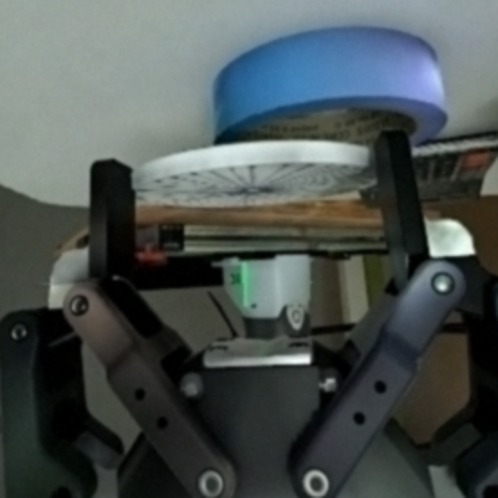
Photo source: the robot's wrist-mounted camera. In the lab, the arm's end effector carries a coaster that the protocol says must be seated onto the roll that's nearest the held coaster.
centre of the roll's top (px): (324, 141)
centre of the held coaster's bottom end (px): (255, 173)
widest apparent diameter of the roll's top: 235 px
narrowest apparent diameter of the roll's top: 67 px
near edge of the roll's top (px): (333, 97)
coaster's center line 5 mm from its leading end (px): (256, 185)
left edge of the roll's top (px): (214, 151)
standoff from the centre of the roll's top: 13.2 mm
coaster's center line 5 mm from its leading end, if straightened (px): (256, 184)
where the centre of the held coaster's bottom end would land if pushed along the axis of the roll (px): (253, 143)

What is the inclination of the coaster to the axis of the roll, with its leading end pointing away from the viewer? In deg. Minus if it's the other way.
-1

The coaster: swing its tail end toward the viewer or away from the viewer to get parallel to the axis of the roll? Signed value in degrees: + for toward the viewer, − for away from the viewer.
1

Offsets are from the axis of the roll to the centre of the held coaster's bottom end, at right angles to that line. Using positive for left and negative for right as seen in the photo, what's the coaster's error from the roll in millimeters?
+30.2 mm

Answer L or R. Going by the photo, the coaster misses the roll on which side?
L

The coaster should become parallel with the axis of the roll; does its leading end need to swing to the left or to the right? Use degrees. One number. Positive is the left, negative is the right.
0

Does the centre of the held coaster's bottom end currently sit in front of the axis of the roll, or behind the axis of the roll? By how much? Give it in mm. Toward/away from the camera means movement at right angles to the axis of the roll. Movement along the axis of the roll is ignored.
Hard to tell from this view: somewhere between 9.0 mm in front and 2.0 mm behind. I'd look again from closer, or from another side.
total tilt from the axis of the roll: 1°
